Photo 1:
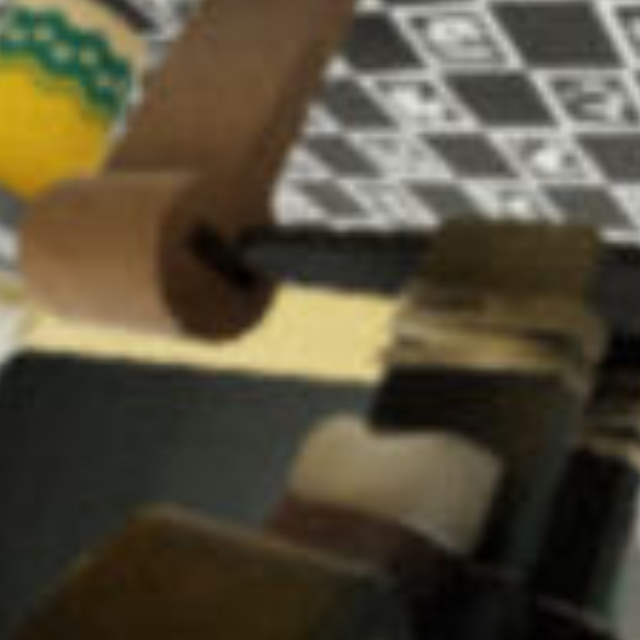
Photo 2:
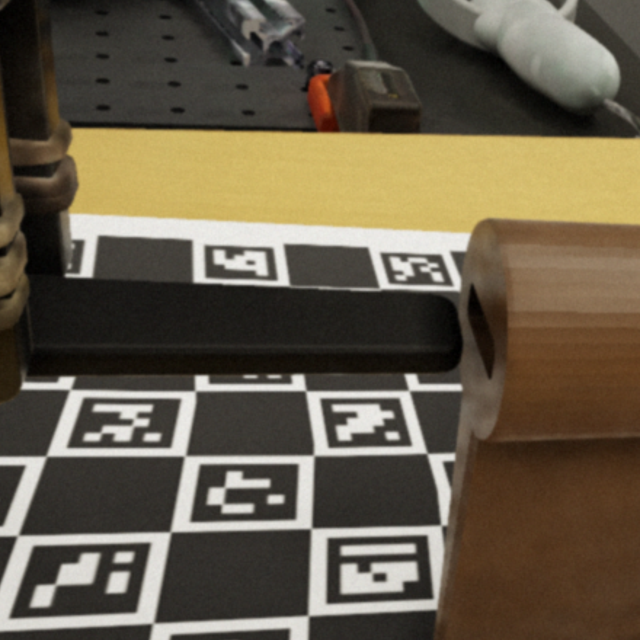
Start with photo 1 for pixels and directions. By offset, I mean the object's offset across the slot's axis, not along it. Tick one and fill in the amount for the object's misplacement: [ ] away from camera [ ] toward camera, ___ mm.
Away from camera, 5 mm
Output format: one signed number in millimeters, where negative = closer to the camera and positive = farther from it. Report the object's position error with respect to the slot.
5
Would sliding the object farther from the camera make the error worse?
Yes
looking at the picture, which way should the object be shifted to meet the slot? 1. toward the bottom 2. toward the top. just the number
1
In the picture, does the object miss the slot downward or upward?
It misses upward in the picture.
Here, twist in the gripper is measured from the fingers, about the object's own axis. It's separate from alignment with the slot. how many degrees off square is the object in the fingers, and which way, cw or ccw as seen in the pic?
5° cw
